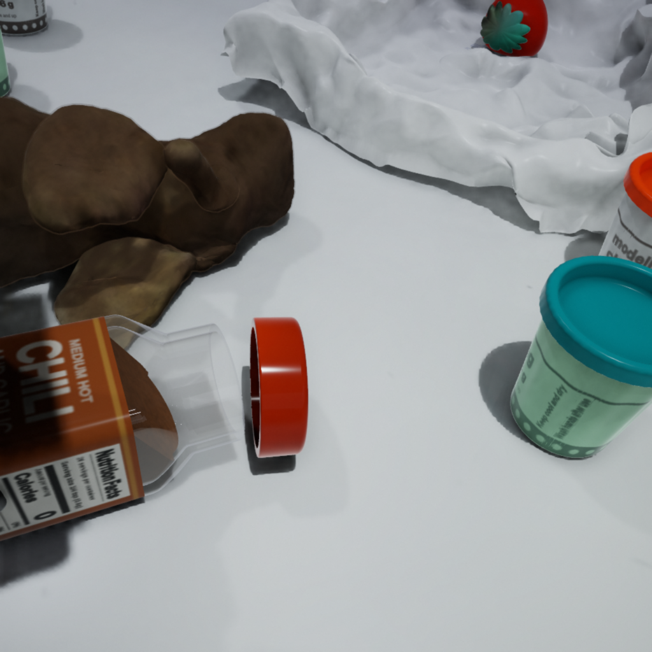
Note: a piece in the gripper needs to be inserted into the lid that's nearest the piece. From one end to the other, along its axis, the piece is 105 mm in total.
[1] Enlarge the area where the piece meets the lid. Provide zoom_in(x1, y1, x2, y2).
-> zoom_in(0, 200, 340, 540)
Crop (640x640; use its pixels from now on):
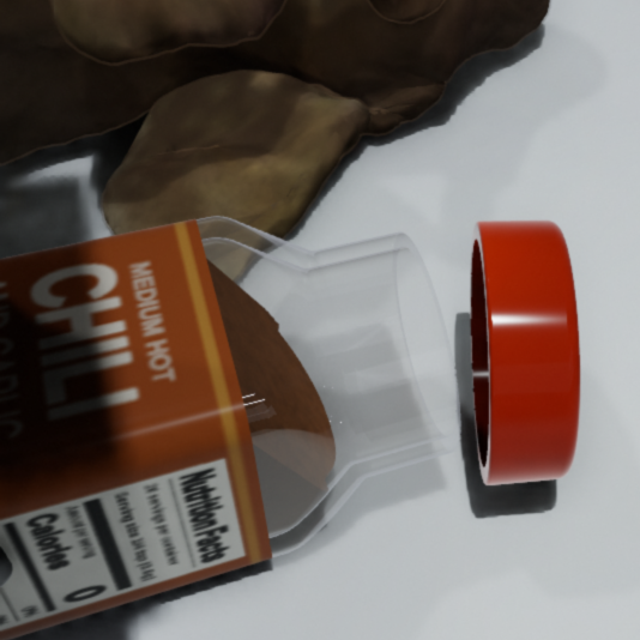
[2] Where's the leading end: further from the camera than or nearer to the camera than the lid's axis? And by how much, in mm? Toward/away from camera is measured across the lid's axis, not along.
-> Hard to tell from this view: somewhere between 8.0 mm nearer and 6.0 mm further. I'd look again from closer, or from another side.
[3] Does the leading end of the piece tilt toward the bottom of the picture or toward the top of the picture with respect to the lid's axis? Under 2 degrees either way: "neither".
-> Up
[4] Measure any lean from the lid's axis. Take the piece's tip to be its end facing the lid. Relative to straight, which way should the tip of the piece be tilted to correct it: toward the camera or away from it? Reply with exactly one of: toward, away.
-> toward
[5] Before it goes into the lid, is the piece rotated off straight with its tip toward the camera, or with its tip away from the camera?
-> It's rotated with its tip away from the camera.
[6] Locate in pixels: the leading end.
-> [426, 341]
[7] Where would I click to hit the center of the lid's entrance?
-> [480, 351]
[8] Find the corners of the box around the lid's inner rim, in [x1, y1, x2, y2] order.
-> [472, 238, 489, 466]
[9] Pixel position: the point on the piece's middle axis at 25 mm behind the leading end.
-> [274, 380]
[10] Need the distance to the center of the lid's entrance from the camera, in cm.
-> 19.5 cm
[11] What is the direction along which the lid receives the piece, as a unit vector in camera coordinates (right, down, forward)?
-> [0.98, -0.03, 0.18]
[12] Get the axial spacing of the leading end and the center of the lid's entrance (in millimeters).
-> 8.9
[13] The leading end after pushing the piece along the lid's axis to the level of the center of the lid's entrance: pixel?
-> [479, 338]
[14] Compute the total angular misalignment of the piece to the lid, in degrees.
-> 15
